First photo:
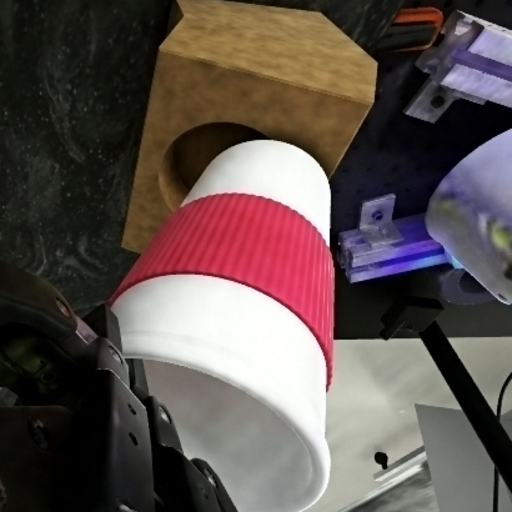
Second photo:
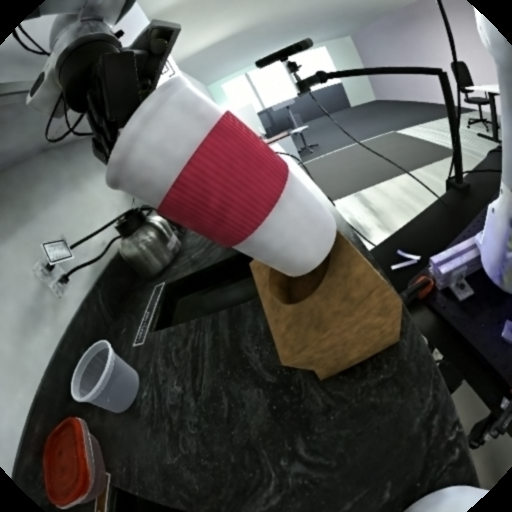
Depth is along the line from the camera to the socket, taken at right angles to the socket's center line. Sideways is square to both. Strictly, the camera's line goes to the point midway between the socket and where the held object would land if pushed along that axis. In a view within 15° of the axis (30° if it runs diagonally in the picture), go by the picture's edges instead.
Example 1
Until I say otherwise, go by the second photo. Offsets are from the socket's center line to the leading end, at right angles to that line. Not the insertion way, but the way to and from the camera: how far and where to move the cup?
1 mm farther from the camera
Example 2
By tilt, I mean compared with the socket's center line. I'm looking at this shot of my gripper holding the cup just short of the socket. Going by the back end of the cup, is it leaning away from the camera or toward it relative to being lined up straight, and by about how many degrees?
Away from the camera, 3°
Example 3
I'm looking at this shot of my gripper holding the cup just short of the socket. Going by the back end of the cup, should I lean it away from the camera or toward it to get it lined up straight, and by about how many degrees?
Toward the camera, 3°
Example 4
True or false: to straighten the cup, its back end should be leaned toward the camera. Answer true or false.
true
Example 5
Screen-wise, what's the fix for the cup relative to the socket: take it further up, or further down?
Take it further down on the screen.
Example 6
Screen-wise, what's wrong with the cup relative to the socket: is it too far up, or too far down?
It's too far up on the screen.
